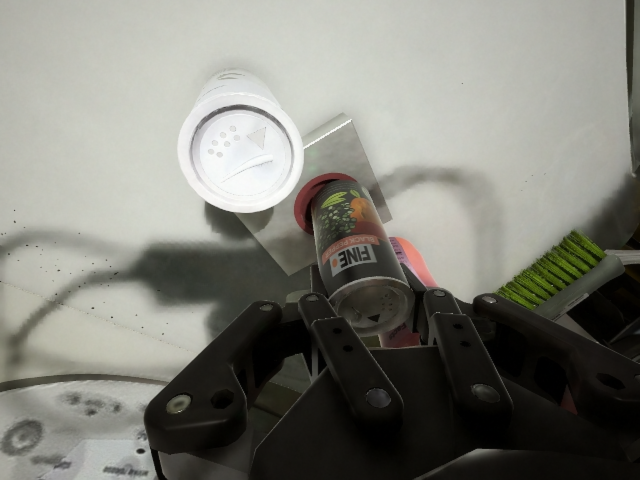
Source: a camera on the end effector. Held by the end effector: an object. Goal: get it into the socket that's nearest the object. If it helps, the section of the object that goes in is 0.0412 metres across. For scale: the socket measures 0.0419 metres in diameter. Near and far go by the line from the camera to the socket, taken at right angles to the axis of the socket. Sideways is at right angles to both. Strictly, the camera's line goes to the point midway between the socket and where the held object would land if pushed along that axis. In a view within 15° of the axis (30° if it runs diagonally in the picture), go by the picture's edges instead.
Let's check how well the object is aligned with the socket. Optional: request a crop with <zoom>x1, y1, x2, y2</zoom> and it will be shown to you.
<zoom>250, 160, 500, 410</zoom>
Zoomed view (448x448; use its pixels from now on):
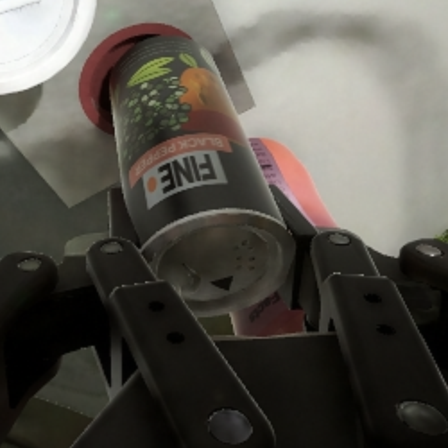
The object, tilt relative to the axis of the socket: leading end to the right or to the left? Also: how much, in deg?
right, 8°
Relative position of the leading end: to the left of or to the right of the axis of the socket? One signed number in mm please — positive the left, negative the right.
-7
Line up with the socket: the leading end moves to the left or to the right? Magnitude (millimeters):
left, 7 mm
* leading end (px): x=163, y=83
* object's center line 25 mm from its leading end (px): x=174, y=123
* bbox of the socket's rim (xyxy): [90, 34, 195, 129]
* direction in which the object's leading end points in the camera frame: [-0.09, -0.63, 0.77]
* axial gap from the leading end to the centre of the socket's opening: 5 mm
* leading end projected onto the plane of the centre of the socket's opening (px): x=160, y=78
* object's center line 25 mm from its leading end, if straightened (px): x=183, y=119
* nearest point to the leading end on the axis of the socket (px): x=146, y=90
